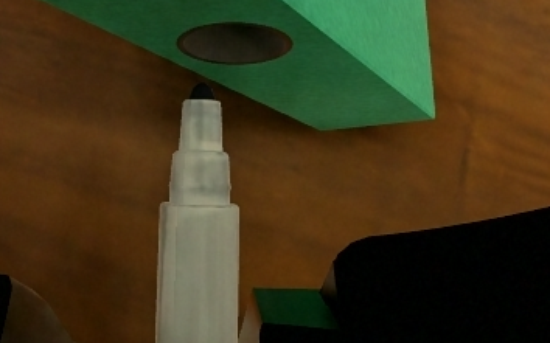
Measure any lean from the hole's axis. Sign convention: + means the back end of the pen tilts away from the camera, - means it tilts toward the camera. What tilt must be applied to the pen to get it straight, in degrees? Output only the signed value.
-8.3

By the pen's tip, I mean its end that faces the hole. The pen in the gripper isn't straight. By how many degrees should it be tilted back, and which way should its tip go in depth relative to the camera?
8.3°, tip away from the camera

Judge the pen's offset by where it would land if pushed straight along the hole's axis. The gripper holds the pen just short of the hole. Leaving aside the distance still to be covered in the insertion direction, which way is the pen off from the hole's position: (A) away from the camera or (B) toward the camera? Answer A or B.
A

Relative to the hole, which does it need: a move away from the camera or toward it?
toward

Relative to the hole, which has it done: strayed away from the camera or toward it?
away

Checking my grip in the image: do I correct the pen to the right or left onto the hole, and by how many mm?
Right, 3.8 mm
